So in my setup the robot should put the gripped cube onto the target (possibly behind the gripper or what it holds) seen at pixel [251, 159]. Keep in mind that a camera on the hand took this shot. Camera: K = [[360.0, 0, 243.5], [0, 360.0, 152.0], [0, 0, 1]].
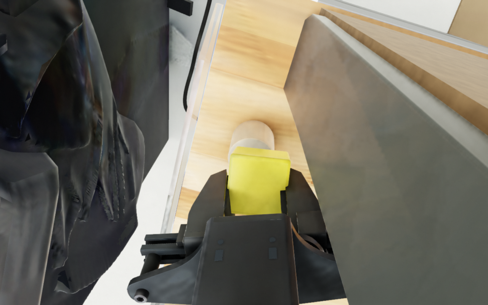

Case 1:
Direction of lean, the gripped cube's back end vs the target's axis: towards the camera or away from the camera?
Towards
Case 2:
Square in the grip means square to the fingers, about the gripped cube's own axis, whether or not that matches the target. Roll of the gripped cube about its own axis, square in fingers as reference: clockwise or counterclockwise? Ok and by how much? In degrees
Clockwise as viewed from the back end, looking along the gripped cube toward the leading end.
10.3° clockwise
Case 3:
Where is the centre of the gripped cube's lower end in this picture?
(259, 174)
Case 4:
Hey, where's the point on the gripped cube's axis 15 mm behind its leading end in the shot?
(258, 181)
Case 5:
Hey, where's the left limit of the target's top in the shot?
(227, 157)
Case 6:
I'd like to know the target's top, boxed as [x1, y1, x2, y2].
[227, 138, 274, 179]
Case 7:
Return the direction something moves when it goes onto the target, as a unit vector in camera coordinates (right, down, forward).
[0.06, -0.45, 0.89]
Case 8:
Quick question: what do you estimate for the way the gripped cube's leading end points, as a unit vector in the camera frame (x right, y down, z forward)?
[0.08, -0.15, 0.98]
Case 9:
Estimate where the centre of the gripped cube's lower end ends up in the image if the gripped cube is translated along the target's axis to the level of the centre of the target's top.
(260, 158)
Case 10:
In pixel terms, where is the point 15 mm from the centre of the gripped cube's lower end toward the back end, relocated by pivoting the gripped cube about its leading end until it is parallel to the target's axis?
(258, 189)
